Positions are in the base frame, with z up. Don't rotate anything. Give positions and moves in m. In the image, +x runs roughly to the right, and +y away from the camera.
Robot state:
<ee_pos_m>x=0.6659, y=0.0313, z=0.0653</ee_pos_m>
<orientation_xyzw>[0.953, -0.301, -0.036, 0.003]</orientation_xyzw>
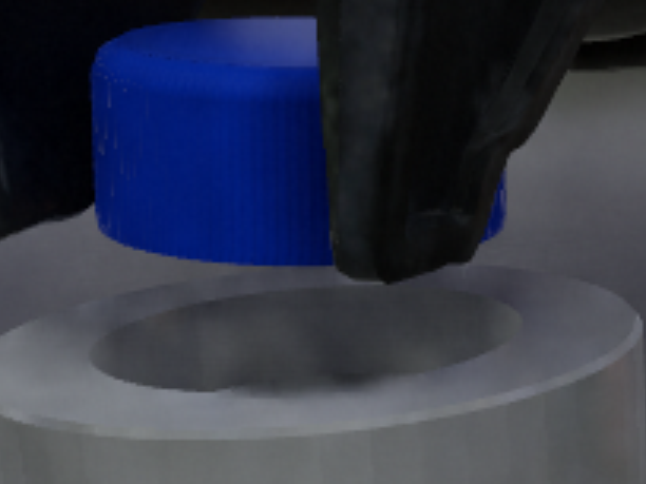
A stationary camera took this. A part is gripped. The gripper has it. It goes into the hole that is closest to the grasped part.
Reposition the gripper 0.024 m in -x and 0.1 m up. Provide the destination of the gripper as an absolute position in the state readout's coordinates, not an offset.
x=0.6419, y=0.0313, z=0.1653

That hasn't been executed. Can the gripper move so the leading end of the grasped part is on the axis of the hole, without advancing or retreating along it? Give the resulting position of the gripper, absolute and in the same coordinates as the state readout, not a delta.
x=0.6650, y=0.0366, z=0.0653
